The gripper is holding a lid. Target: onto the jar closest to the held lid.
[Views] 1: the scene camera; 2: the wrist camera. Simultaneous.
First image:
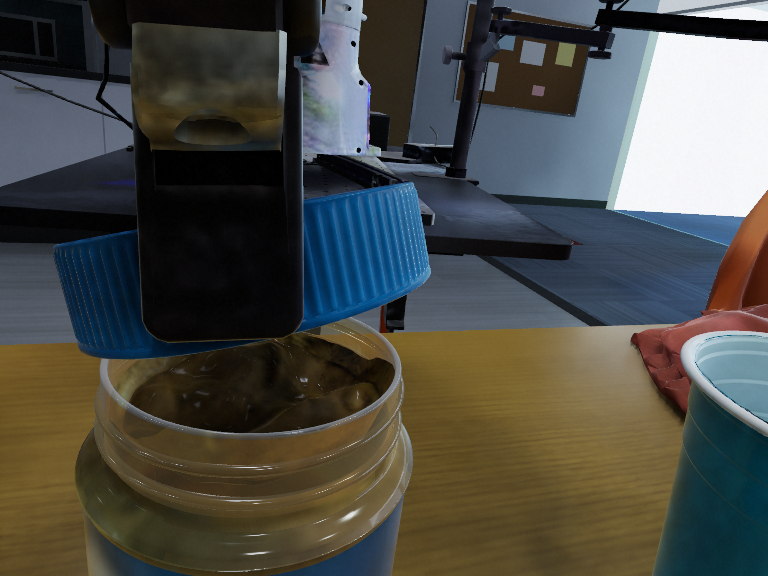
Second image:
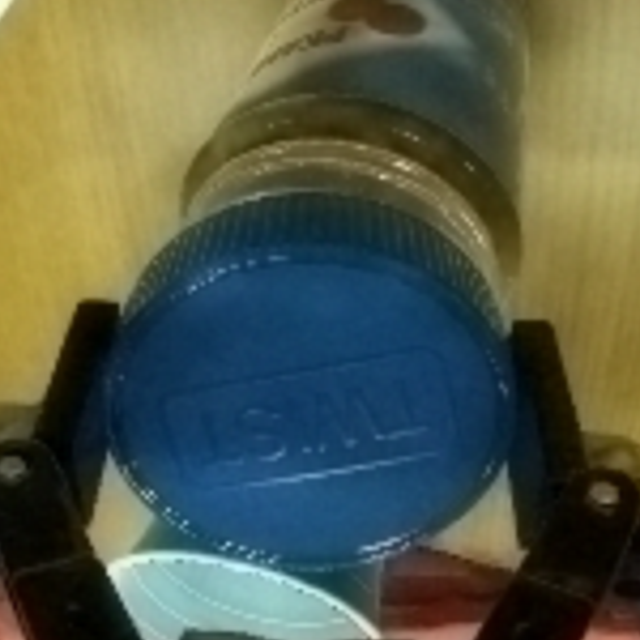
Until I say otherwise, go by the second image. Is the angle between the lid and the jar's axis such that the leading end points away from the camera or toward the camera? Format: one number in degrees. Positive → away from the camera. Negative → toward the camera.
16.2

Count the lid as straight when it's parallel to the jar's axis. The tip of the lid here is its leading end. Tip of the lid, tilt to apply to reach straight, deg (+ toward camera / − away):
16.2°

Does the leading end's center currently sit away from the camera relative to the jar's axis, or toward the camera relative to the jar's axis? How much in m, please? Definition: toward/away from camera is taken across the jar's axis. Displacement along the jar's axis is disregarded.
away, 0.0005 m

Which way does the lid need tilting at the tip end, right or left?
Right

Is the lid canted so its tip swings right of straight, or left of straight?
Left
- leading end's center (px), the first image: [265, 299]
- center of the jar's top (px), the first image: [260, 350]
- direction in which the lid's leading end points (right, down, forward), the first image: [0.17, 0.97, 0.19]
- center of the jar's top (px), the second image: [322, 319]
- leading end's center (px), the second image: [310, 366]
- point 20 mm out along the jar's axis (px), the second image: [297, 394]
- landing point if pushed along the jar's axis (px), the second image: [325, 322]
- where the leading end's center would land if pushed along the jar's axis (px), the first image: [263, 349]
